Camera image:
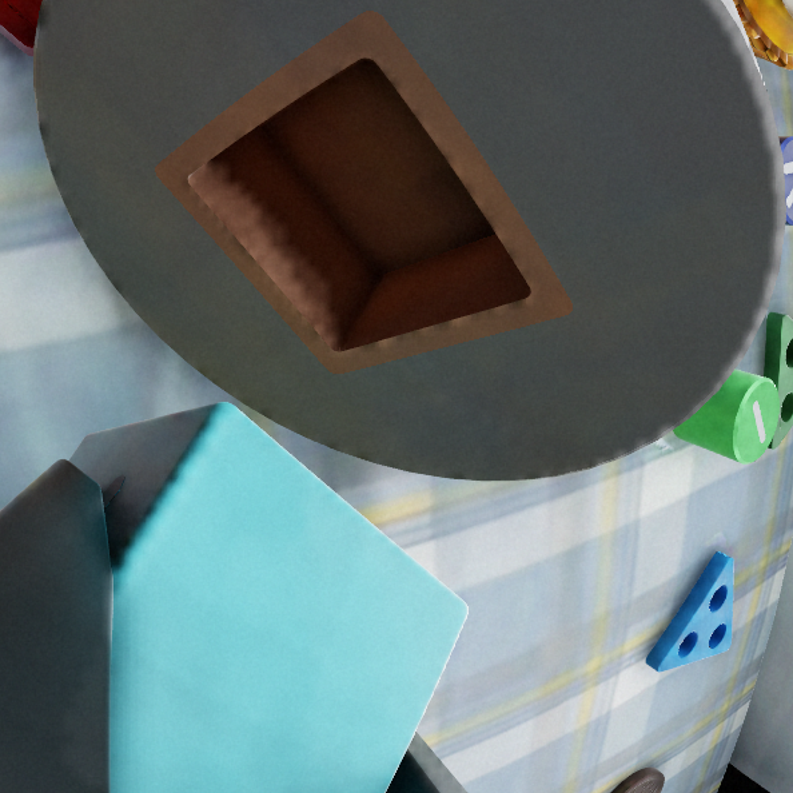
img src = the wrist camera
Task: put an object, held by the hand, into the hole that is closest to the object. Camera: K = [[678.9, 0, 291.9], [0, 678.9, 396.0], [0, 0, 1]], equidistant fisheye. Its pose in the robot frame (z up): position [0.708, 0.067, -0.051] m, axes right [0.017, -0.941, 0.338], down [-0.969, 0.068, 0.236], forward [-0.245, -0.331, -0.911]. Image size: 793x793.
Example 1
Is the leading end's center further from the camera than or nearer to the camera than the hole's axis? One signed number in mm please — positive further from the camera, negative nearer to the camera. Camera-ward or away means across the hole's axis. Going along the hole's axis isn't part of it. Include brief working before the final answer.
Leading end at [264, 513], hole at [349, 229]
Gap along the axis ≈ 34.1 mm
Pushed straight in, it lands at [392, 283]
Its miss has a component of 24.4 px further from the camera
Scale that way ≈ 6.04 px/mm
Offset = 24.4 / 6.04 = 4.0 mm
=> 4.0

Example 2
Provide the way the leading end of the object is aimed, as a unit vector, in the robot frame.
[0.65, -0.63, -0.43]

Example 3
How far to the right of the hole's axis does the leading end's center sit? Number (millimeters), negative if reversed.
7.6

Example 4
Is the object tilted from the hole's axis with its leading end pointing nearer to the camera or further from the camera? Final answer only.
nearer

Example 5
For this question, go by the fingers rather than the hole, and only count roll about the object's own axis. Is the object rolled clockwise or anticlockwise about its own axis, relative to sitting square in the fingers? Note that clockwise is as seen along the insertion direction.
anticlockwise

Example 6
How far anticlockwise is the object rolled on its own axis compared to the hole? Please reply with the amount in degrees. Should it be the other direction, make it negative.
3

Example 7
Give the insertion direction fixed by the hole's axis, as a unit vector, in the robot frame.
[0.57, -0.63, -0.52]
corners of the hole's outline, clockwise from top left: [184, 178], [368, 53], [535, 296], [335, 353]
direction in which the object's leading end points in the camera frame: [0.46, -0.77, 0.44]
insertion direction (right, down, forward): [0.43, -0.72, 0.54]
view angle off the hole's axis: 43°
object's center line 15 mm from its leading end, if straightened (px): [185, 652]
